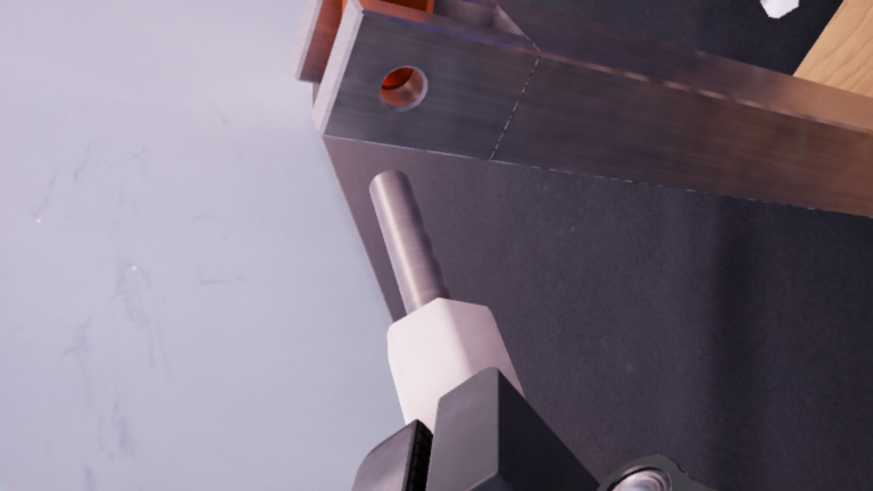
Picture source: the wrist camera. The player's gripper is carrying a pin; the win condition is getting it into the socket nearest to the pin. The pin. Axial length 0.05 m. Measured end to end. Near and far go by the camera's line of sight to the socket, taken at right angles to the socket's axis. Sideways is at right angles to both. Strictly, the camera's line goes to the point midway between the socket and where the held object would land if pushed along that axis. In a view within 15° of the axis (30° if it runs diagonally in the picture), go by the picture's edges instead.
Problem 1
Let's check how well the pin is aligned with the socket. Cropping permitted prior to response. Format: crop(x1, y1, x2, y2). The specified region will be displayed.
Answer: crop(220, 0, 590, 370)
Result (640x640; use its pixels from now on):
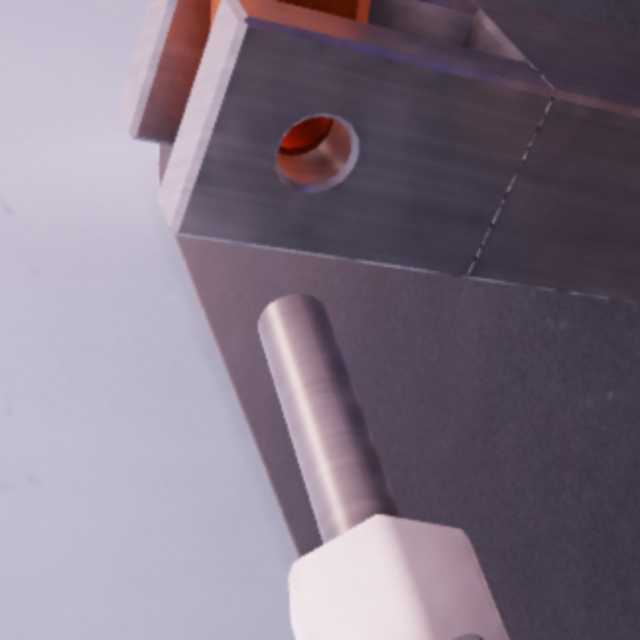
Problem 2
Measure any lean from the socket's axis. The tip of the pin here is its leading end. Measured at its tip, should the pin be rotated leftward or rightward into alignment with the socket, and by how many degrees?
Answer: Leftward, 6°
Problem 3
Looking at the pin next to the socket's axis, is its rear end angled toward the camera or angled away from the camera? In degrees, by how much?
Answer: 2° away
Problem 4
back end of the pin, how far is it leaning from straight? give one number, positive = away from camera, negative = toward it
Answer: +2°
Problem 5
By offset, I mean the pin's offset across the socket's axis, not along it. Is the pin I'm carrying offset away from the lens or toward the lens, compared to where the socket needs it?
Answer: It's offset away from the lens.
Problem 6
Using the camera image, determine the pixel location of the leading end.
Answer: [290, 314]
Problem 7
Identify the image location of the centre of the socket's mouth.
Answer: [316, 153]
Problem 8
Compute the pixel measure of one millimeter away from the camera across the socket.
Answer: 9.9
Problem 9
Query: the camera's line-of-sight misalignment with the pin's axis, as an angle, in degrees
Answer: 43
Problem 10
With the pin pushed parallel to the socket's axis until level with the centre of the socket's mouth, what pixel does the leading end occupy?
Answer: [268, 269]
